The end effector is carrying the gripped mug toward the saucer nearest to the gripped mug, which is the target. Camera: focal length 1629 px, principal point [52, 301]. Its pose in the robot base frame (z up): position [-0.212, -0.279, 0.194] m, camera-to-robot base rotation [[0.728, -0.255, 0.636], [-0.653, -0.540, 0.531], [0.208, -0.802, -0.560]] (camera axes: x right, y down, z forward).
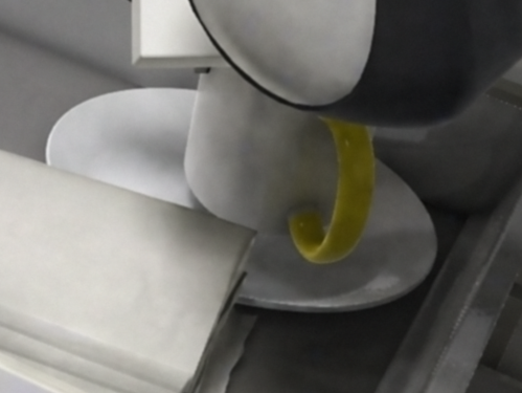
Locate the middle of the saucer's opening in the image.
[243, 188]

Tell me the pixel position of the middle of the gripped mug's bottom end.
[268, 174]

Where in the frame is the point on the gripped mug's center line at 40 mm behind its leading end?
[284, 112]

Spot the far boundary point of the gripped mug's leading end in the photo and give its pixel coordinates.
[285, 118]

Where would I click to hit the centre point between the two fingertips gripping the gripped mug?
[211, 53]

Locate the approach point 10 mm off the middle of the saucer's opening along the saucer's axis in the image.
[249, 170]

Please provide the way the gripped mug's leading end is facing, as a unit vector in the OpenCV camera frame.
[-0.08, 0.63, 0.77]

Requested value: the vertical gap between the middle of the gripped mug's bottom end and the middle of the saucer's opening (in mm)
12.0 mm

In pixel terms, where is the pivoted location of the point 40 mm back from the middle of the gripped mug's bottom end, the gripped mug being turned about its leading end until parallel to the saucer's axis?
[293, 99]

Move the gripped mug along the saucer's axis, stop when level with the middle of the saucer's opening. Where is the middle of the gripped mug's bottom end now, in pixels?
[261, 196]

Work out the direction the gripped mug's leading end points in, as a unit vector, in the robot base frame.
[0.27, 0.12, -0.95]

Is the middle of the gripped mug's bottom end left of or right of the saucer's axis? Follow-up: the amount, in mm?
Right, 9.3 mm

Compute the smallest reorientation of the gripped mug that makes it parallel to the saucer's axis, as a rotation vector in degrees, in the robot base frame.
[-7, 16, 0]

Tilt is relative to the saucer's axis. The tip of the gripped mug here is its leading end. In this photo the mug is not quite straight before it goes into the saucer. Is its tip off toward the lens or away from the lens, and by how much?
Away from the lens, 17°

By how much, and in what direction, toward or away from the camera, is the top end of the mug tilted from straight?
17° toward the camera

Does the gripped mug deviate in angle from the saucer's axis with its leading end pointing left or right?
Right

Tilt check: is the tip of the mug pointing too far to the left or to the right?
right

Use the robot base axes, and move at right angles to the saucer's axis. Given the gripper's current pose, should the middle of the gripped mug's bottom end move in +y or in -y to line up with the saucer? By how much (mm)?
+y, 9.0 mm
